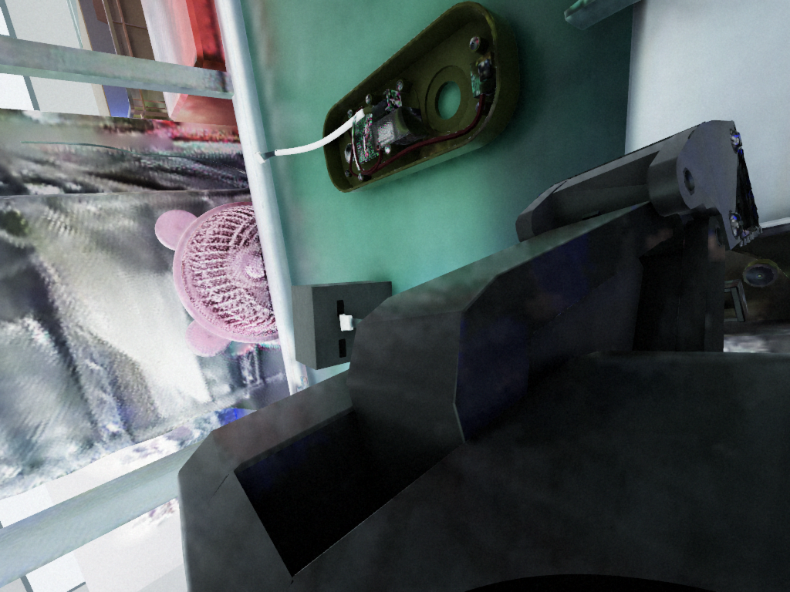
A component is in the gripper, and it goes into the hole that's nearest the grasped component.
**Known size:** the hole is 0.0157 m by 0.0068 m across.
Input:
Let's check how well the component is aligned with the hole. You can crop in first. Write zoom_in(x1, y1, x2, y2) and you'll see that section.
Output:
zoom_in(300, 260, 400, 360)
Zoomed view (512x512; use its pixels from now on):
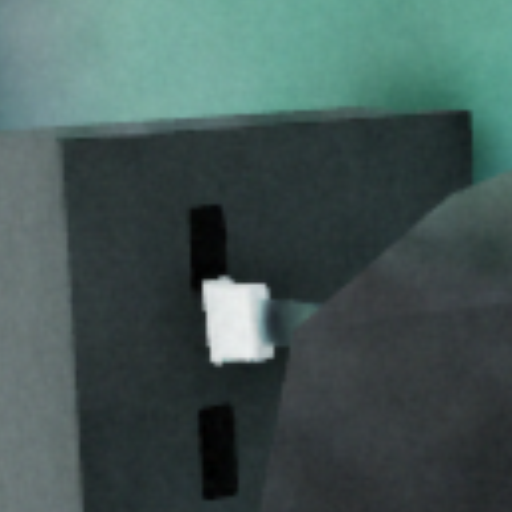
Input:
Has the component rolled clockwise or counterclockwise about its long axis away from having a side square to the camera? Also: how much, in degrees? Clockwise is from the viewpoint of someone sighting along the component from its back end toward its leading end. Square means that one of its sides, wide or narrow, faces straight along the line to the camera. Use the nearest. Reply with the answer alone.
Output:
2° counterclockwise
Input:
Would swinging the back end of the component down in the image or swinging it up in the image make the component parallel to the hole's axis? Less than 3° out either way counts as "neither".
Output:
Down
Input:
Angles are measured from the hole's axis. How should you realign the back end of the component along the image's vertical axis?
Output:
Tilt it down
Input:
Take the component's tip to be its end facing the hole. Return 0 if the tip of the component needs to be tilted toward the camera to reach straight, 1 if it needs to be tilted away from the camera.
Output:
0
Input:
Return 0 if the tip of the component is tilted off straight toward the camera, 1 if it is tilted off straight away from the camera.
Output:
1
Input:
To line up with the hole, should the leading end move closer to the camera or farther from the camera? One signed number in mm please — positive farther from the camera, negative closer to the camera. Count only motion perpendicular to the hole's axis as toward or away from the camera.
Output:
0.7
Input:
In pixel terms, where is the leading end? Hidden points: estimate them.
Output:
(215,321)
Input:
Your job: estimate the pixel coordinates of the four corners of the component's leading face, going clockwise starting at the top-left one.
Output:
(197,282), (220,279), (232,359), (210,364)
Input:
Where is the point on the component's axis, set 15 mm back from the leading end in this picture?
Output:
(263,314)
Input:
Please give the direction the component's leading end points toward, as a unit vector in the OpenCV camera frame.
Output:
[-0.62, 0.13, 0.78]
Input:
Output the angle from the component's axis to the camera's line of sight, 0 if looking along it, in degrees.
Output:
30
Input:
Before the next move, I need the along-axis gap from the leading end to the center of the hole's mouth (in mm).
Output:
7.3
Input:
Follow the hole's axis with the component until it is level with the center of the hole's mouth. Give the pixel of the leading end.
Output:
(192,316)
